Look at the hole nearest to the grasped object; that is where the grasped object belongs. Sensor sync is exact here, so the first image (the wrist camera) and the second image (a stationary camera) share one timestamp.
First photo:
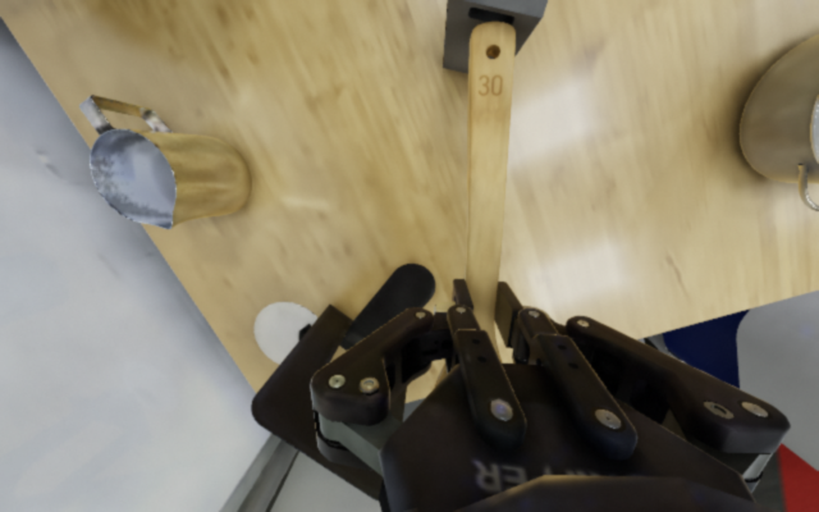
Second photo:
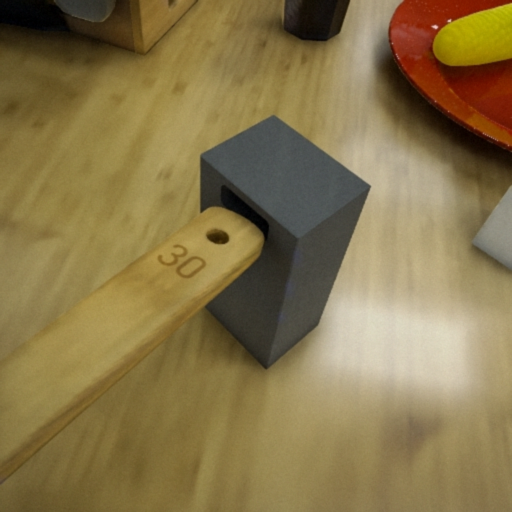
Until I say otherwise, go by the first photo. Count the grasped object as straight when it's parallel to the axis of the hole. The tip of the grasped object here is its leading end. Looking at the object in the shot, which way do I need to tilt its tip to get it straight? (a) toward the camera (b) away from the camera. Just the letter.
a

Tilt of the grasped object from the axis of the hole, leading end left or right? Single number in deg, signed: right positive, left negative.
-13

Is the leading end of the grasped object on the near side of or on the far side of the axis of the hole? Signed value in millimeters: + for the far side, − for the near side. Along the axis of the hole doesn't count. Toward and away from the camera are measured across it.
3

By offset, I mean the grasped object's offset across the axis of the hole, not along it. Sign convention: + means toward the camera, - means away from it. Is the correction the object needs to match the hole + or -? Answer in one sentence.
The correction is +.
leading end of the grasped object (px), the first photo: x=492, y=25
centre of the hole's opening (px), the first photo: x=491, y=17
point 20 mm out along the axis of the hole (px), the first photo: x=480, y=58
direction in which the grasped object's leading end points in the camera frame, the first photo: [0.03, -1.00, -0.08]
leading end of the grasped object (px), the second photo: x=242, y=224
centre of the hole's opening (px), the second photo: x=243, y=212
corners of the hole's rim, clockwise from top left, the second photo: x=221, y=182, x=269, y=223, x=266, y=243, x=220, y=202
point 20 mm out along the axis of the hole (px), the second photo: x=201, y=240
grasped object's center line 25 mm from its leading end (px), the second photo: x=201, y=258
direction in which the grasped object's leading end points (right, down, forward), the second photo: [0.53, -0.49, 0.70]
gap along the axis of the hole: 2 mm
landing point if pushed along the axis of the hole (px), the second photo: x=247, y=221
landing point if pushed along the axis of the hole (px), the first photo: x=493, y=21
